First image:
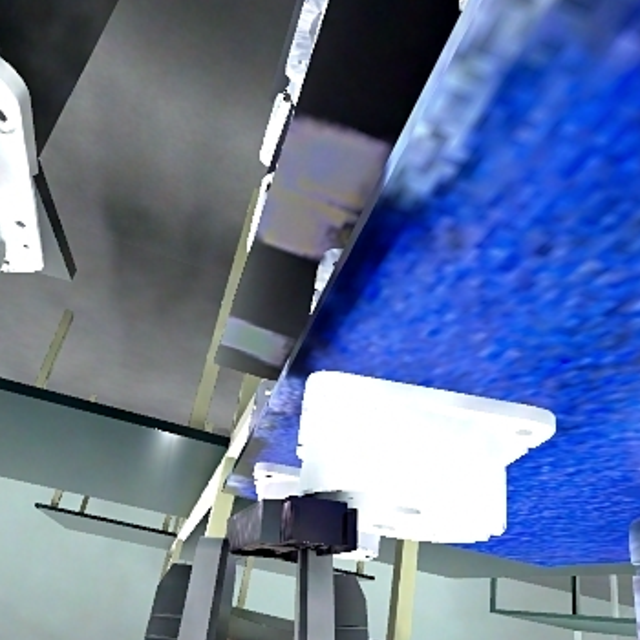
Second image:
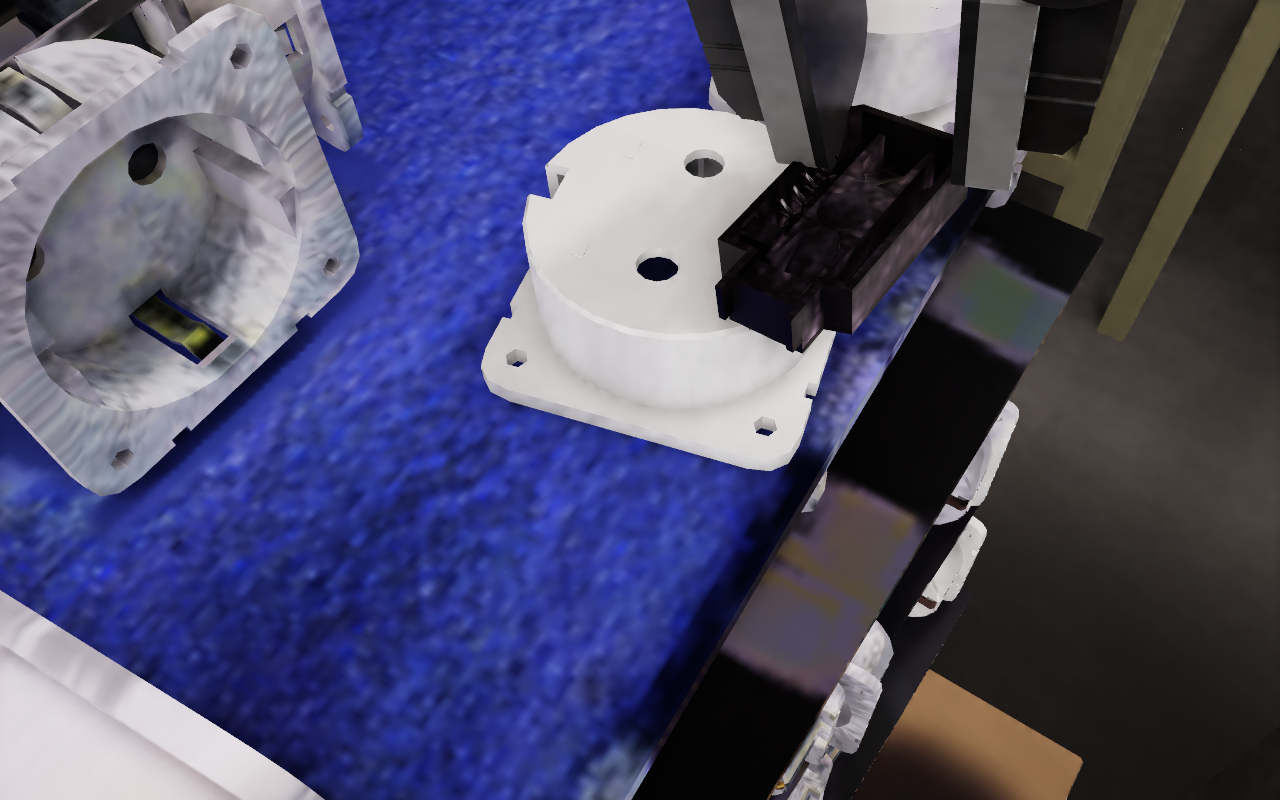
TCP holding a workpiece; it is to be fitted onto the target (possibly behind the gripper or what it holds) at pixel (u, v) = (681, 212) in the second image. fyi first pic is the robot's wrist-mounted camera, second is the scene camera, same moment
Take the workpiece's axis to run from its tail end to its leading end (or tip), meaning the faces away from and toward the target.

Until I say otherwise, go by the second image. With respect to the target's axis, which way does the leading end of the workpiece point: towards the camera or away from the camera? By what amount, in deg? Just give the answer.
2° towards
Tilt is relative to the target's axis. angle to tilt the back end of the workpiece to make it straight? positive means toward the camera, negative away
+2°
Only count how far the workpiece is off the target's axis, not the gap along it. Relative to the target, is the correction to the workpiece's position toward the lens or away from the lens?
Away from the lens
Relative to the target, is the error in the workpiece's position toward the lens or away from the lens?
Toward the lens
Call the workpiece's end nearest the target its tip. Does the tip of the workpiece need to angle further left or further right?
Further left
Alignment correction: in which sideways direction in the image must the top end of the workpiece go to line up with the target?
Right
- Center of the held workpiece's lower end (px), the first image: [288, 513]
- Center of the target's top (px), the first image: [394, 519]
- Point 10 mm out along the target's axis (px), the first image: [388, 570]
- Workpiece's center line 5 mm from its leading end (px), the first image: [287, 539]
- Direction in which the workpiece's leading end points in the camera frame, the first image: [0.05, -0.94, 0.35]
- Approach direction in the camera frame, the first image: [0.18, -0.91, 0.36]
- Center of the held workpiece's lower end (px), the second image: [840, 246]
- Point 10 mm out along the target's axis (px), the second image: [682, 154]
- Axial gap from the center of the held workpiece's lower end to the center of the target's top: 3.2 mm
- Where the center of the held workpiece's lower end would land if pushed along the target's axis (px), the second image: [837, 264]
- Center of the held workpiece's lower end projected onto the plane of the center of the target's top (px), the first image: [291, 497]
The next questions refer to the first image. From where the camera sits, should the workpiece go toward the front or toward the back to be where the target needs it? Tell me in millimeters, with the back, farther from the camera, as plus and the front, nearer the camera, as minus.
+4.6 mm
